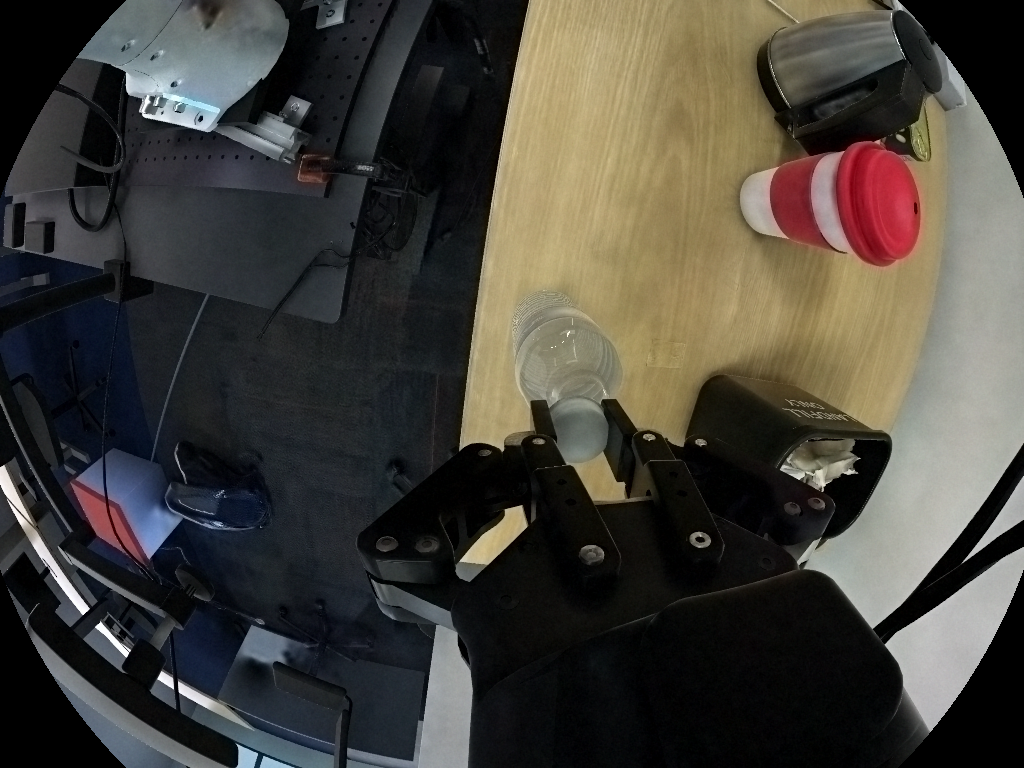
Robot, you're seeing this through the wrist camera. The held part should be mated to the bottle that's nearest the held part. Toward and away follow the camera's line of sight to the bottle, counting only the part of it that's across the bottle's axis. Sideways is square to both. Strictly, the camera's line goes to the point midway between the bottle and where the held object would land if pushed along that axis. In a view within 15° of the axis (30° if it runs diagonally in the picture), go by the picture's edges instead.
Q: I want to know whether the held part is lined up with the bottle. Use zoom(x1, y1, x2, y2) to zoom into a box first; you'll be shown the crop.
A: zoom(490, 350, 640, 500)
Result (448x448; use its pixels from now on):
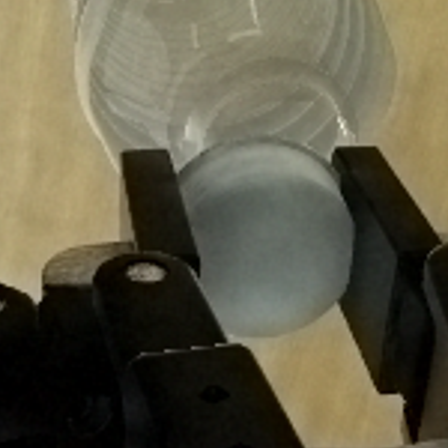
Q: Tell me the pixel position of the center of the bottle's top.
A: (276, 154)
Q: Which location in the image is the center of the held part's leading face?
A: (253, 222)
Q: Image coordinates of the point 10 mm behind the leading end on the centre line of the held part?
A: (264, 255)
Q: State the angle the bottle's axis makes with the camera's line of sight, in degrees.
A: 27 deg
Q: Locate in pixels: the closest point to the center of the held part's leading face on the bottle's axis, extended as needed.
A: (300, 208)
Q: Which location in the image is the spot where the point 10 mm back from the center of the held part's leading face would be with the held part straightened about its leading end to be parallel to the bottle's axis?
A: (265, 255)
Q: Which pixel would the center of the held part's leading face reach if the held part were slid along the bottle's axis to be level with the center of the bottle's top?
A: (233, 167)
